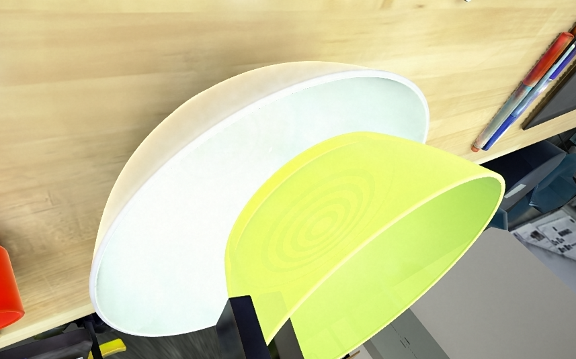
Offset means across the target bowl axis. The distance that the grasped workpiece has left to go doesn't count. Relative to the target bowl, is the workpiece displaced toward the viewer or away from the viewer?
Toward the viewer

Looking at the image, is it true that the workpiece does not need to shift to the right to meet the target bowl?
Yes

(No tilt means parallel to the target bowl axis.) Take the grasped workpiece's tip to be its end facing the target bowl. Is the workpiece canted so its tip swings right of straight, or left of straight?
Left

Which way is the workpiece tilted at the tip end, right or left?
Left

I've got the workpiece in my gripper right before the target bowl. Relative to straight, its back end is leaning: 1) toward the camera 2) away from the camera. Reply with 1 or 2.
1

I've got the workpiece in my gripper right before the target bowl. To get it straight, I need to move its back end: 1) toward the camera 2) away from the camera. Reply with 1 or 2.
2
